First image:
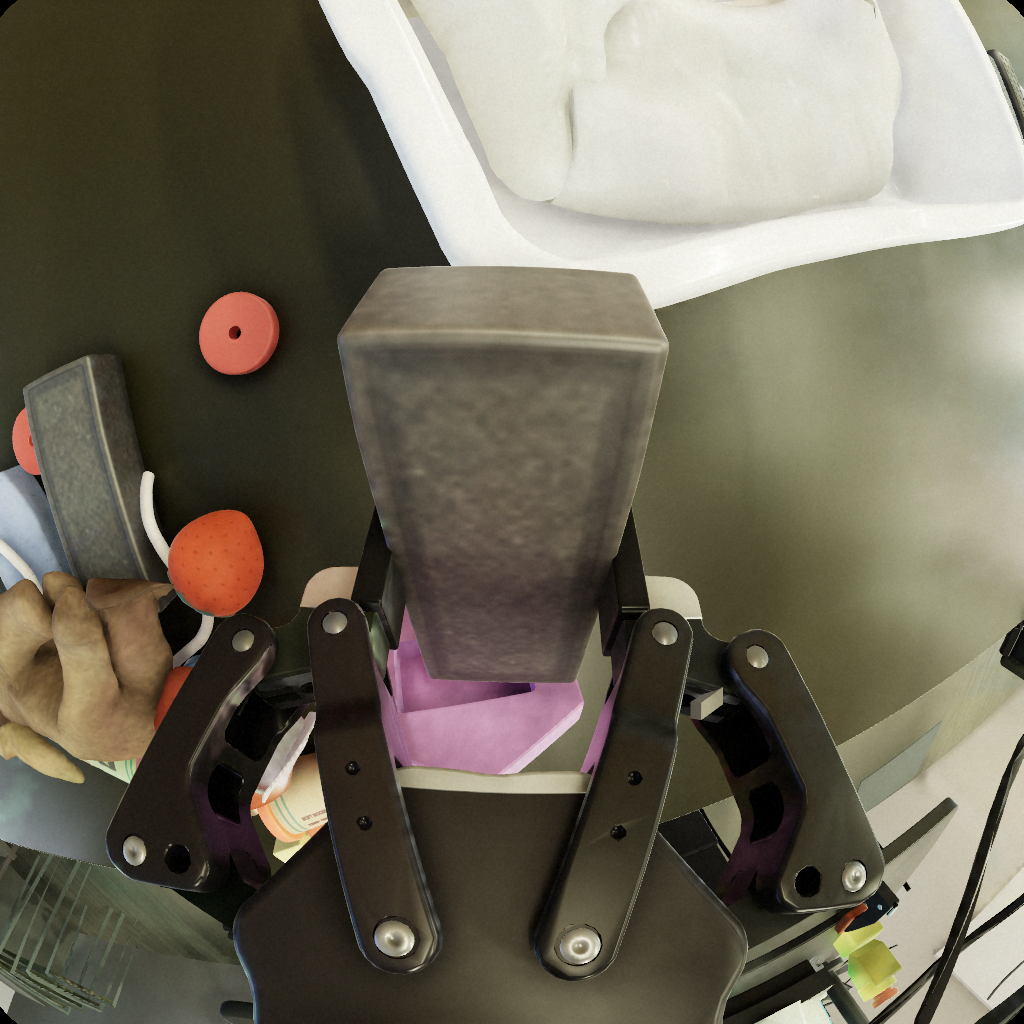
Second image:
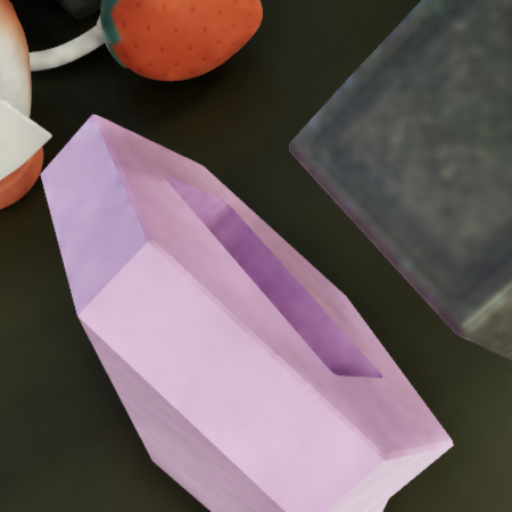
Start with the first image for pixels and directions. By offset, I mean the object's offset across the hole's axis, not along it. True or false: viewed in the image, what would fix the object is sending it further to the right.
False
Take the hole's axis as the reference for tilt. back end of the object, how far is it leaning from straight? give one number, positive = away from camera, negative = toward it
-3.5°
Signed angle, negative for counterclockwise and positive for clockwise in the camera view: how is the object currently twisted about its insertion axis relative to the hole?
13.0°
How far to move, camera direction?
4.4 mm away from the camera.
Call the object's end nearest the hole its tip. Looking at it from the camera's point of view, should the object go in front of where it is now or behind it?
behind
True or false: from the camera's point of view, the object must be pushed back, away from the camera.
True
